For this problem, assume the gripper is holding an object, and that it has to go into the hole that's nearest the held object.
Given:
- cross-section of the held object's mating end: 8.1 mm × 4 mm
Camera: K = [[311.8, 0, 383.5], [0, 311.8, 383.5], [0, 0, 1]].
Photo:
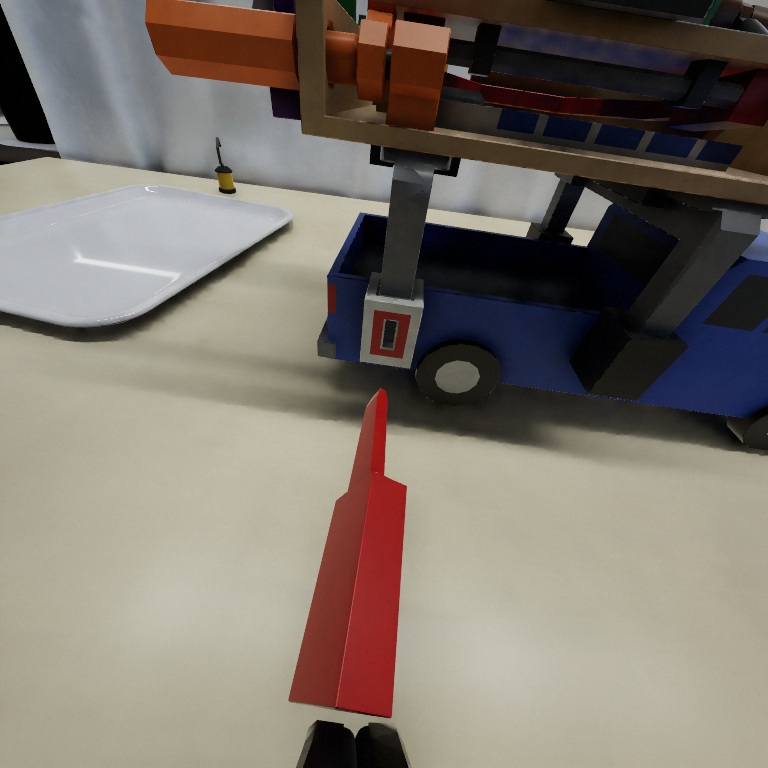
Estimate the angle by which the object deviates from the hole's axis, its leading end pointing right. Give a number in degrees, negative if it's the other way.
+1
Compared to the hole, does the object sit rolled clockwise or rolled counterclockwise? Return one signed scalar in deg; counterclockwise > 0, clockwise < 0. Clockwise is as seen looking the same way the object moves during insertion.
-26
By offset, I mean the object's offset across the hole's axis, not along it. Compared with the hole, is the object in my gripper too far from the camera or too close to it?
It's too far from the camera.
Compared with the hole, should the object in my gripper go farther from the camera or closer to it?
It should go closer to the camera.
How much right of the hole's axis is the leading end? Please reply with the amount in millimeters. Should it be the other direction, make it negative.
-0.4
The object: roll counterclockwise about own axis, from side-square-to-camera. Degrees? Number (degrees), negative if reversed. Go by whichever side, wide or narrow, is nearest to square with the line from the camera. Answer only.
-24
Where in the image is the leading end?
(378, 394)
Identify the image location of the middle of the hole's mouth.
(389, 335)
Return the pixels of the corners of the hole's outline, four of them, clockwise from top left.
(385, 320), (398, 322), (393, 350), (381, 348)
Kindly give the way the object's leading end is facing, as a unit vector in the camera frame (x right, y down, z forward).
[0.11, -0.67, 0.73]
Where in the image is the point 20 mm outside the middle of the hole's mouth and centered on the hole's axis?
(384, 367)
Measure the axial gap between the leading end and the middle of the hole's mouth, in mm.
31.5
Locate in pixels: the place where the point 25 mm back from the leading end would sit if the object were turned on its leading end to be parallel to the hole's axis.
(367, 458)
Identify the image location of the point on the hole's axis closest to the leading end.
(380, 390)
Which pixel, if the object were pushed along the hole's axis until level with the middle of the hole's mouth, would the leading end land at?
(387, 339)
